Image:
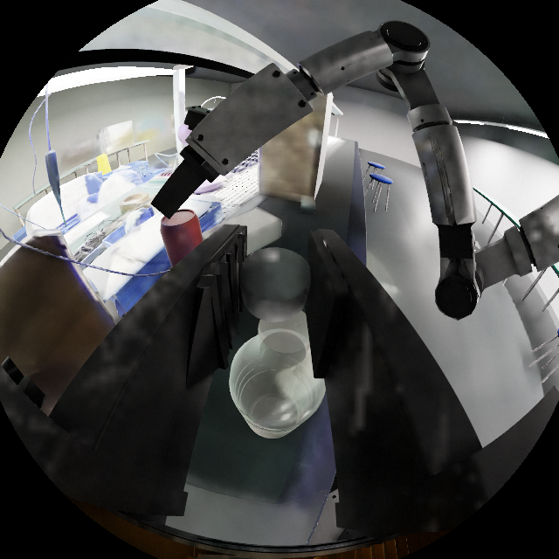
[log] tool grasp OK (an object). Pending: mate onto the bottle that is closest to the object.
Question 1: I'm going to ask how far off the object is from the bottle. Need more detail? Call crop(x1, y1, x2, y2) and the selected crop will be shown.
crop(210, 250, 370, 410)
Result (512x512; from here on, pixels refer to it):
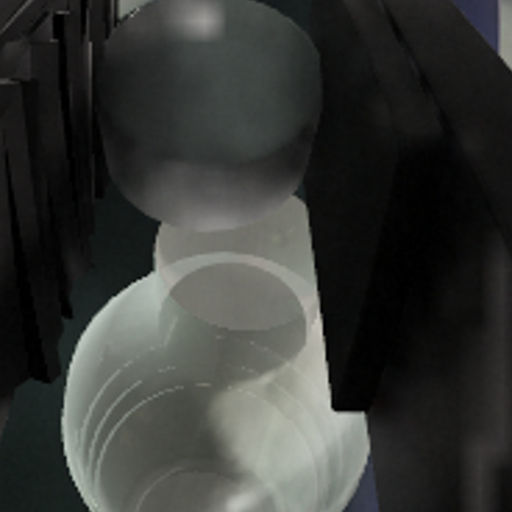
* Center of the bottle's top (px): [245, 250]
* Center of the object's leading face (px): [206, 143]
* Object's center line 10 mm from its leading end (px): [208, 90]
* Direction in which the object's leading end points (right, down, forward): [-0.04, 0.63, 0.78]
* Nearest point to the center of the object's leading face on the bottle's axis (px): [251, 208]
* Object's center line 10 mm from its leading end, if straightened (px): [210, 82]
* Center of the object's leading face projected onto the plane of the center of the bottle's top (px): [204, 186]
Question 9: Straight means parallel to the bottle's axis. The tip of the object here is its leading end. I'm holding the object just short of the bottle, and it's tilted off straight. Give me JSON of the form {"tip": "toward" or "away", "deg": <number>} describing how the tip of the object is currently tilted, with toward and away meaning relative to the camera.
{"tip": "away", "deg": 7}
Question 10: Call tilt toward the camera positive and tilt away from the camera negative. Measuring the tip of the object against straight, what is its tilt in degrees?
-7°
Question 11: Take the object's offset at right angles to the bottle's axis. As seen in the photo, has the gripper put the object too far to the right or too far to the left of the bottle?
It has put it too far to the left.
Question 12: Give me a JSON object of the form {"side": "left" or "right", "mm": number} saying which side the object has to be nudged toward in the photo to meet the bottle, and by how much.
{"side": "right", "mm": 5.9}
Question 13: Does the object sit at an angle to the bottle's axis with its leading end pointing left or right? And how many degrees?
0 degrees
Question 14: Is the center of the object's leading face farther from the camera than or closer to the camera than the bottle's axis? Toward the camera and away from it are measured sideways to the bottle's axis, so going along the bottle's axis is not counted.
Farther
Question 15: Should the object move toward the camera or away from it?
toward
